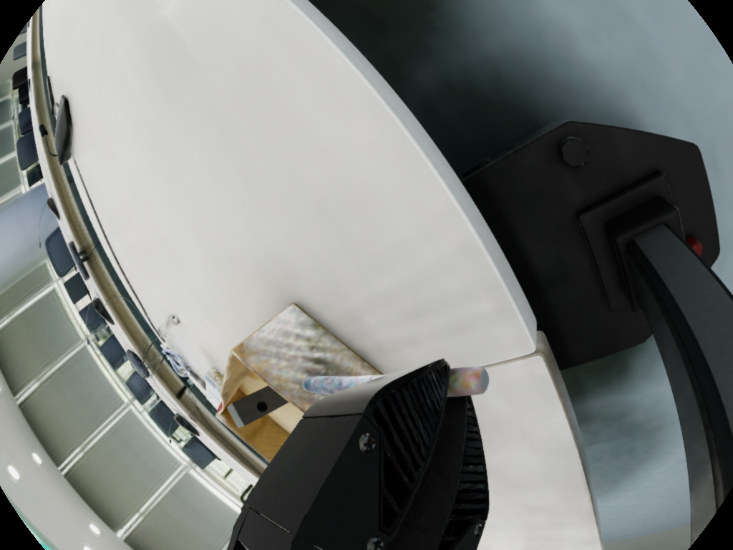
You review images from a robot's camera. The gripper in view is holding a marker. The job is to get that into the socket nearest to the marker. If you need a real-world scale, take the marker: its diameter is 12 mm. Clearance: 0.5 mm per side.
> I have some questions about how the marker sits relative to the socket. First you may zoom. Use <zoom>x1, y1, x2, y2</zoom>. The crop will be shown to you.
<zoom>240, 330, 360, 450</zoom>
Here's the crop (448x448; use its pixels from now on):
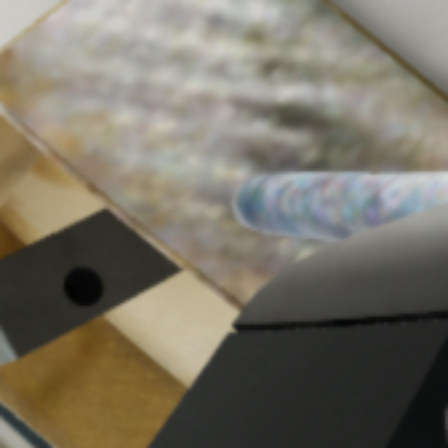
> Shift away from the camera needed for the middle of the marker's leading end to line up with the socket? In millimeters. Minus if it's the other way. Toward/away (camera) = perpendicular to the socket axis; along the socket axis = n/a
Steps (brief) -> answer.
Leading end at (254, 202), socket at (83, 286)
Gap along the axis ≈ 143.3 mm
Pushed straight in, it lands at (79, 292)
Its miss has a component of 6.5 px towards the camera
Scale that way ≈ 2.97 px/mm
Offset = 6.5 / 2.97 = 2.2 mm
So: 2.2
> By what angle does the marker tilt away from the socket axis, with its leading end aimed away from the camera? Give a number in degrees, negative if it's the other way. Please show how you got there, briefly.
Leading end at (254, 202)
50 mm back along its center line: (381, 207)
If it were straight, that would be at (374, 137)
The difference has a component of 24.9 px towards the camera
At about 5.23 px/mm, that's 24.9 / 5.23 = 4.8 mm
Its back end leans asin(4.8 / 50) = 6° that way, so its leading end points away from the camera
So: 6
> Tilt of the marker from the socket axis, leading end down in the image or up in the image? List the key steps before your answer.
Leading end at (254, 202)
50 mm back along its center line: (381, 207)
If it were straight, that would be at (374, 137)
The difference has a component of 64.2 px down in the image
At about 6.22 px/mm, that's 64.2 / 6.22 = 10.3 mm
Its back end leans asin(10.3 / 50) = 12° that way, so its leading end points up in the image
So: up
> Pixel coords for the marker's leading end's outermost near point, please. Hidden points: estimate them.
(231, 214)
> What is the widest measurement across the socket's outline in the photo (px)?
42
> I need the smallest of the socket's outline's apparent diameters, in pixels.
37
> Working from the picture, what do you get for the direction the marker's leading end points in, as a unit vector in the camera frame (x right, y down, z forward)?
[-0.57, 0.30, 0.76]
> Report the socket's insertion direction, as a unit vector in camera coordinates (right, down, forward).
[-0.55, 0.51, 0.67]
